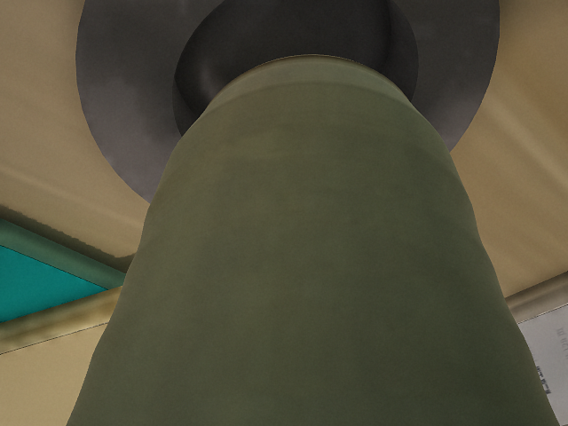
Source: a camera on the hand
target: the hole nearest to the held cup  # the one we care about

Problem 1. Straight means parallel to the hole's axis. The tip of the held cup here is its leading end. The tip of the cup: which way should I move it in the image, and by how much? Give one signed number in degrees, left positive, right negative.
11°
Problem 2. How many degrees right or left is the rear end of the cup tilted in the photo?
11° left.
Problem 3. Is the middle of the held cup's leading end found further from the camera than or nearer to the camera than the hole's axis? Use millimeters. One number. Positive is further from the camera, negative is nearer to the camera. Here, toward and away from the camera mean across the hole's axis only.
+6.9
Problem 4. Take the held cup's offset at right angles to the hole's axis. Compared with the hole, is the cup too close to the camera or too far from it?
Too far
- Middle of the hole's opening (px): (297, 97)
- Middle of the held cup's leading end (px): (306, 148)
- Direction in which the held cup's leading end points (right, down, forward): [0.03, -0.71, 0.71]
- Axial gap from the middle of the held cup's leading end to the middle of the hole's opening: 15.8 mm
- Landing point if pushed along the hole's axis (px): (296, 118)
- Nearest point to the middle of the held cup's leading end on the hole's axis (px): (308, 127)
